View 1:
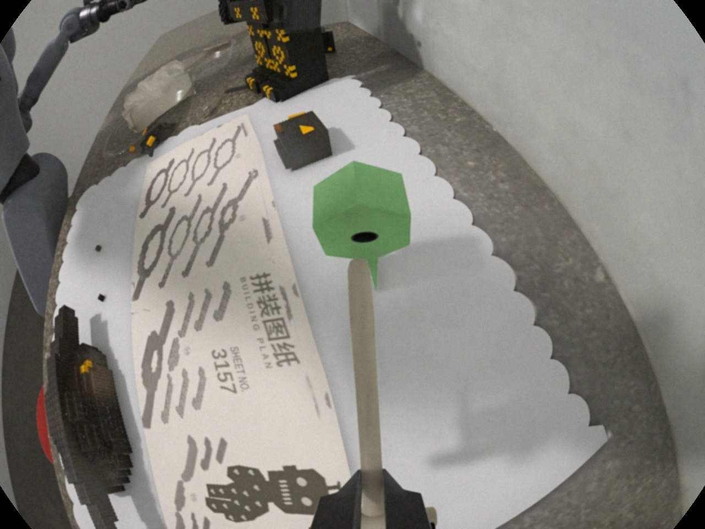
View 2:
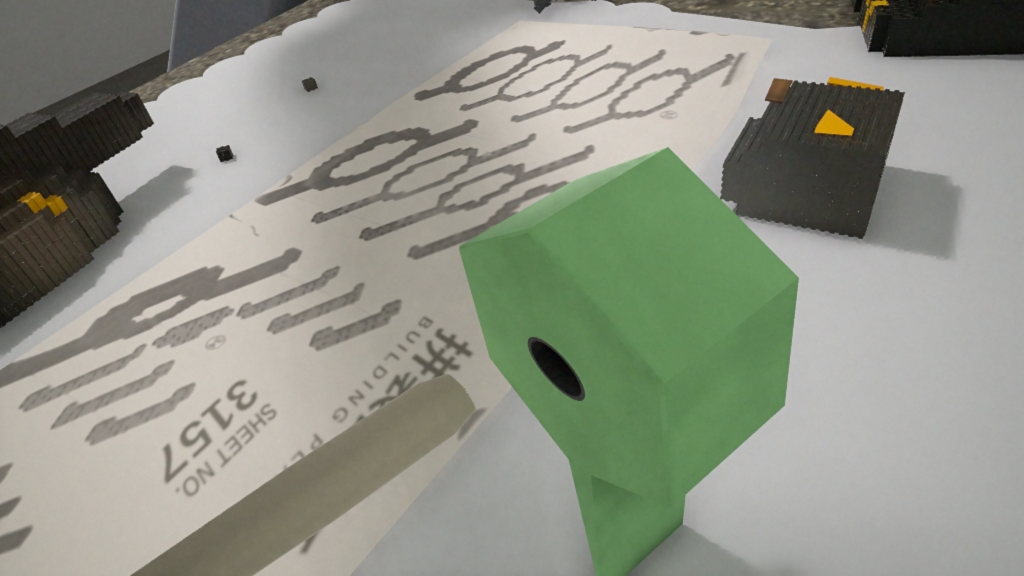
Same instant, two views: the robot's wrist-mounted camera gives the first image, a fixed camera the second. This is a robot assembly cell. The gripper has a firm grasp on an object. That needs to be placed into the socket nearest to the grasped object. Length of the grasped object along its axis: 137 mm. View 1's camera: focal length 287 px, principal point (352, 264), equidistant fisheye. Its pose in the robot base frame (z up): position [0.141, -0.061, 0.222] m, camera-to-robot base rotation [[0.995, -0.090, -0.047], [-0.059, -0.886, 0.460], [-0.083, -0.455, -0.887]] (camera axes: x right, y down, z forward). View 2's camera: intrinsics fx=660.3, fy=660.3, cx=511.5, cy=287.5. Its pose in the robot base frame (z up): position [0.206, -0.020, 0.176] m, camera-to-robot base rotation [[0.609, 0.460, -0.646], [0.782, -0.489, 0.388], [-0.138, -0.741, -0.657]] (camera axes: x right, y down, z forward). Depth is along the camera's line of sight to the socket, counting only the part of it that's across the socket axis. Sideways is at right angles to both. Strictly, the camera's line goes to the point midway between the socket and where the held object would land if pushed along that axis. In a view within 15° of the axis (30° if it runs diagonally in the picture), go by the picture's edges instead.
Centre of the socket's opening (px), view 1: (364, 237)
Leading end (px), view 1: (357, 259)
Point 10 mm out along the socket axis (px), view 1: (366, 252)
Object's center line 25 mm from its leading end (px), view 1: (361, 305)
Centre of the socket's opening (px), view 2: (555, 368)
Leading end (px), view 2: (465, 388)
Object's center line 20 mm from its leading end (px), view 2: (362, 459)
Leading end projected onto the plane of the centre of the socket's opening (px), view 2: (536, 340)
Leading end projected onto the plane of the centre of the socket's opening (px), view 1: (356, 234)

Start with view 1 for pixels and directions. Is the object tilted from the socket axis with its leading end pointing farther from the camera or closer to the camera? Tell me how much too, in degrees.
1° closer

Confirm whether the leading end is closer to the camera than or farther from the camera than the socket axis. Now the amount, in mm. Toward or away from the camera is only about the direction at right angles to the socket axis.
4 mm closer

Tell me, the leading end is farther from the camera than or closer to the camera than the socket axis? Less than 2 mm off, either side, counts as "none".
Closer
